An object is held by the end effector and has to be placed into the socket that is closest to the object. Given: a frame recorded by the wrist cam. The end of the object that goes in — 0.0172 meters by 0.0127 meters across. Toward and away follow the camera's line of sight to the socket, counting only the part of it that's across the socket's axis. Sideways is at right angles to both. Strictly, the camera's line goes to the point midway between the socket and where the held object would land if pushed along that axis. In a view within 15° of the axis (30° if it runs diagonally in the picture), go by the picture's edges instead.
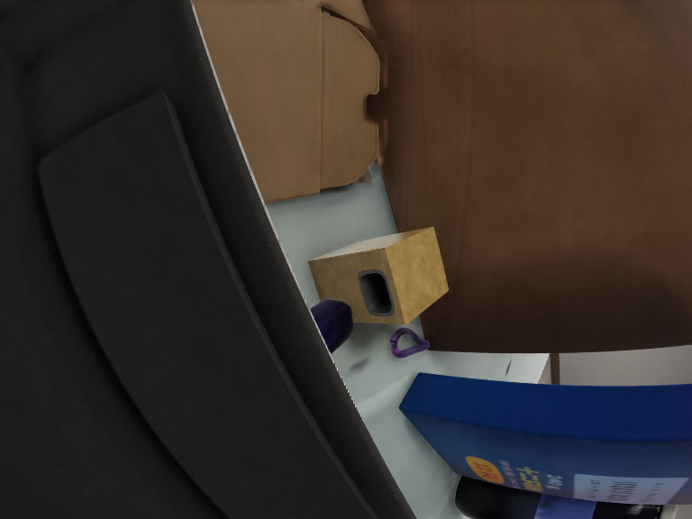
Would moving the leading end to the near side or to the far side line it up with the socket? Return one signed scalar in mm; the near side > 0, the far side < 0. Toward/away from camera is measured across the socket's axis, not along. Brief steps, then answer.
Leading end at (343, 313), socket at (375, 293)
Gap along the axis ≈ 21.7 mm
Pushed straight in, it lands at (376, 293)
Its miss has a component of 0.3 px to the near side
Scale that way ≈ 1.57 px/mm
Offset = 0.3 / 1.57 = 0.2 mm
Answer: -0.2
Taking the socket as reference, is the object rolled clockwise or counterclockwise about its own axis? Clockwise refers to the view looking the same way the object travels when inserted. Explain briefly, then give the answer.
Across its leading end, its midline runs from (340, 299) to (345, 326)
Matched to the socket, that would run from (337, 298) to (348, 327)
So it's rolled about 15° clockwise
Answer: Clockwise
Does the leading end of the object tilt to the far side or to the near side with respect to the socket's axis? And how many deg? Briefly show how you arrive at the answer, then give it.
Leading end at (343, 313)
10 mm back along its center line: (327, 325)
If it were straight, that would be at (325, 323)
The difference has a component of 1.1 px to the near side
At about 1.46 px/mm, that's 1.1 / 1.46 = 0.8 mm
Its tail end leans asin(0.8 / 10) = 5° that way, so its leading end points to the far side
Answer: Far side, 5 deg
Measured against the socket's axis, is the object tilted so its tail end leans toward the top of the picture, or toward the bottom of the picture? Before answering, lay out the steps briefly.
Leading end at (343, 313)
10 mm back along its center line: (327, 325)
If it were straight, that would be at (325, 323)
The difference has a component of 3.4 px toward the bottom of the picture
At about 2.61 px/mm, that's 3.4 / 2.61 = 1.3 mm
Its tail end leans asin(1.3 / 10) = 7° that way, so its leading end points toward the top of the picture
Answer: Down
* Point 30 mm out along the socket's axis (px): (327, 321)
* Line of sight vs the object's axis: 49 deg
